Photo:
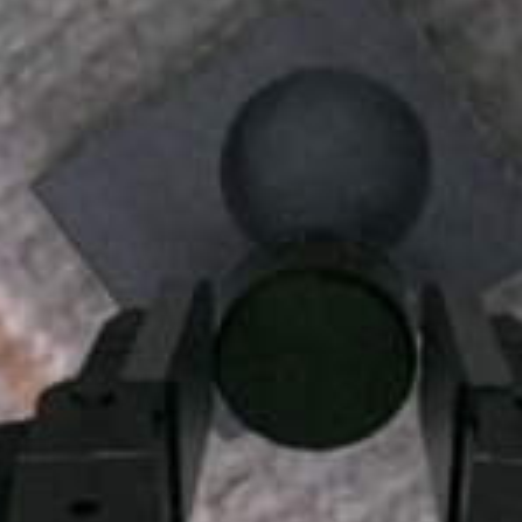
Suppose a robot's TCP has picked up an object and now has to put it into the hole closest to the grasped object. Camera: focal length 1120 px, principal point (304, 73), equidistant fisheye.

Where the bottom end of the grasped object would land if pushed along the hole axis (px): (318, 280)
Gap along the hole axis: 15.8 mm
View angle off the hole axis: 17°
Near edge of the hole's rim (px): (330, 66)
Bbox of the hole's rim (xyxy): [219, 66, 432, 271]
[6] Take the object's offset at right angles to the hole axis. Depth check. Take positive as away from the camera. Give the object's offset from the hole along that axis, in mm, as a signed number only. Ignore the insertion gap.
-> +19.6
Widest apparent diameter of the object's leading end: 198 px
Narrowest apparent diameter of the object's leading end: 179 px
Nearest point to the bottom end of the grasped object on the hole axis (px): (324, 201)
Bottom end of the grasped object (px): (316, 317)
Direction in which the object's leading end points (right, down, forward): [0.02, -0.20, 0.98]
